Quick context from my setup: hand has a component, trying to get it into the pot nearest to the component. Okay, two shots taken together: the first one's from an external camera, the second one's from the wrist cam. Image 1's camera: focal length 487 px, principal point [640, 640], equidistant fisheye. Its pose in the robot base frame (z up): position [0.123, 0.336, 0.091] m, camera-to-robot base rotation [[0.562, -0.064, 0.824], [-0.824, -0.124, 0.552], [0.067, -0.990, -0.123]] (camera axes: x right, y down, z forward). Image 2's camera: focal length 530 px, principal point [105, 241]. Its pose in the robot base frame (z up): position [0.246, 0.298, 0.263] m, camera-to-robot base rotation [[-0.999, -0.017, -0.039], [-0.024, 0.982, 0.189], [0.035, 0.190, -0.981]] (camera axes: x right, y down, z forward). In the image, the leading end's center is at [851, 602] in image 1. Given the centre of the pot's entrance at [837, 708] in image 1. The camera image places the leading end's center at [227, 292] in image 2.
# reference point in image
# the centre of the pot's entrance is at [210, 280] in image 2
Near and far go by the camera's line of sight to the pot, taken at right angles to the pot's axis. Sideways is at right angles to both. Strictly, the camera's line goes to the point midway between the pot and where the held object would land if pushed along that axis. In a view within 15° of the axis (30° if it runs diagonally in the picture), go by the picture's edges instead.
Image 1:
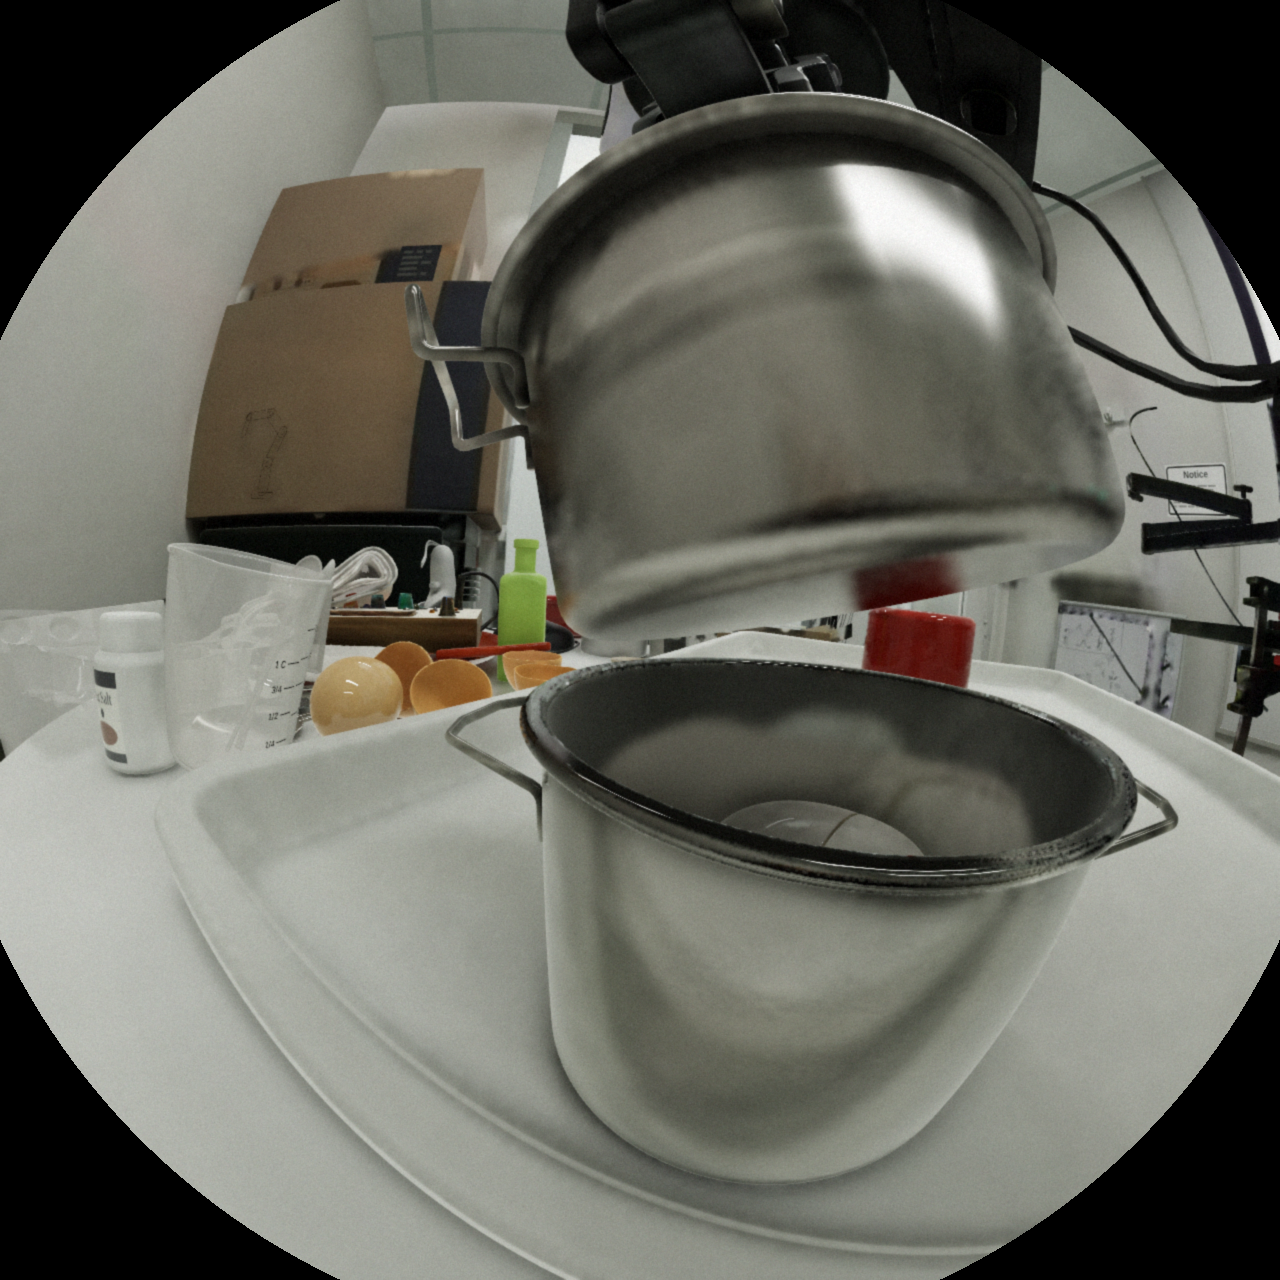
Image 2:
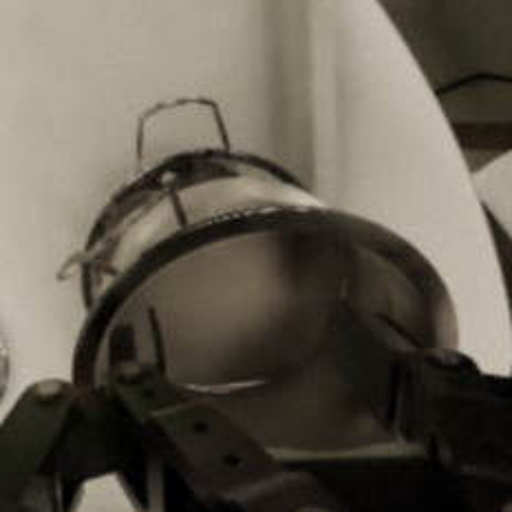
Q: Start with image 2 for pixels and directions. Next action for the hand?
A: Swing the component's rear end 15.9° toward the top of the picture, pivoting on its leading end. Move the component 1.6 mm to the left. Then slide it straight in.
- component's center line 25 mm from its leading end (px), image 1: [817, 449]
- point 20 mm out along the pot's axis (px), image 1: [851, 582]
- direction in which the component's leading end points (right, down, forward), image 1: [0.15, 0.99, -0.06]
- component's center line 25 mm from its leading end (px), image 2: [244, 338]
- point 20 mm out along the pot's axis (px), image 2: [224, 296]
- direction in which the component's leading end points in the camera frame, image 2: [0.00, -0.45, 0.89]
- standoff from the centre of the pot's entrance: 17.0 mm
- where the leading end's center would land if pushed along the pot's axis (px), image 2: [215, 279]
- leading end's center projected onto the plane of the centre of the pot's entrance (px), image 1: [838, 711]

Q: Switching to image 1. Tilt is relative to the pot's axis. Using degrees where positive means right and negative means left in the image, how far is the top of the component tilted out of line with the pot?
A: -15.4°

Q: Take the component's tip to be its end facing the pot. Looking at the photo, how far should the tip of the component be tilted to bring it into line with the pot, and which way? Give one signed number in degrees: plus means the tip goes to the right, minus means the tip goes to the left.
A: -15.4°
